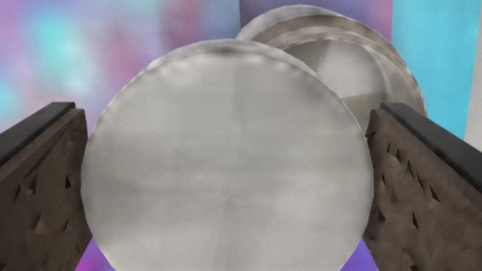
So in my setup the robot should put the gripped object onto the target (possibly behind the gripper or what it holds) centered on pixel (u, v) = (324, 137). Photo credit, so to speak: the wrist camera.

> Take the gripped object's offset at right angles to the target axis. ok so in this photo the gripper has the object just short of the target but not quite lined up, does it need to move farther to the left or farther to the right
farther to the right
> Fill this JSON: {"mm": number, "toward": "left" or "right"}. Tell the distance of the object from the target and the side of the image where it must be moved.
{"mm": 21, "toward": "right"}
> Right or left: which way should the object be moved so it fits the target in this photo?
right
